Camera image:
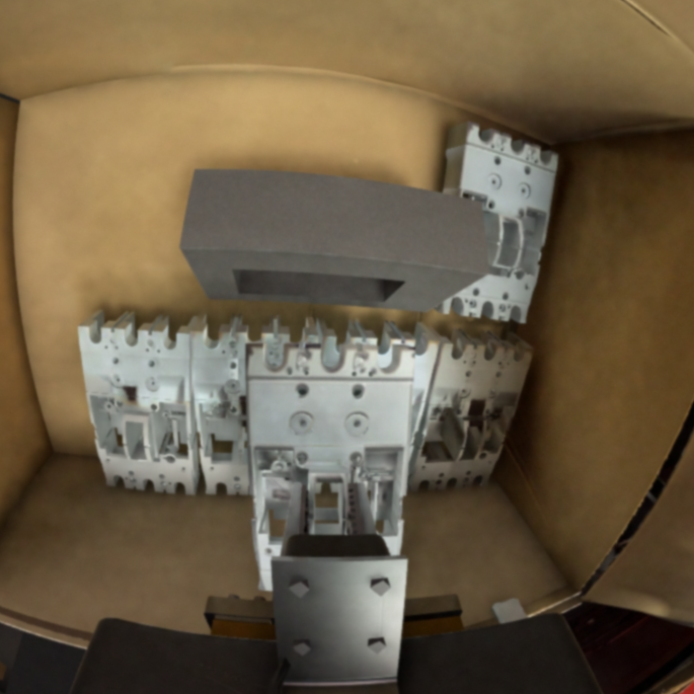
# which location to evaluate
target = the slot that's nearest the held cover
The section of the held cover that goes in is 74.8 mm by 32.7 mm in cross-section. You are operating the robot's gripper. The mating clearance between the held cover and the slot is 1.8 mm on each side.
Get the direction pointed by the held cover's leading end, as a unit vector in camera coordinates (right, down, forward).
[0.03, -0.99, -0.13]
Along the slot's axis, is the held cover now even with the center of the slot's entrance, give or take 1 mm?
no
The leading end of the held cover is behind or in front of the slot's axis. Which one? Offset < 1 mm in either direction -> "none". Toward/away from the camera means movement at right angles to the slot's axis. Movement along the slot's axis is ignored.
behind
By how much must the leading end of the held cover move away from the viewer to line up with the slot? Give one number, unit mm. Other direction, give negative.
-2.5
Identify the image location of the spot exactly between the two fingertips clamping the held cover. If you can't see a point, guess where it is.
(328, 503)
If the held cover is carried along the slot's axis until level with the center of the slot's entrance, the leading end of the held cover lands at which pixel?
(331, 288)
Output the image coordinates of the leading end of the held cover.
(330, 343)
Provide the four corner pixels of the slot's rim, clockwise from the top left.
(231, 269), (406, 281), (384, 302), (238, 293)
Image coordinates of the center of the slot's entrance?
(316, 286)
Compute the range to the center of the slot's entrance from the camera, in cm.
18.4 cm
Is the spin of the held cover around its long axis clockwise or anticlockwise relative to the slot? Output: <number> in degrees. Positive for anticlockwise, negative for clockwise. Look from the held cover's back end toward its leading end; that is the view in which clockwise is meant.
7
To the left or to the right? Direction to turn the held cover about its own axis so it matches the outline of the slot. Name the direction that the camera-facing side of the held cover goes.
right
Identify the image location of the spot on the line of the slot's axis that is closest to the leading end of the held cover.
(314, 342)
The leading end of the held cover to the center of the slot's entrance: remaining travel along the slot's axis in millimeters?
27.5 mm
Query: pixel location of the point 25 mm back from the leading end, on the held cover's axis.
(328, 395)
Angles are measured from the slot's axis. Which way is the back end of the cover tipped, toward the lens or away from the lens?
Away from the lens
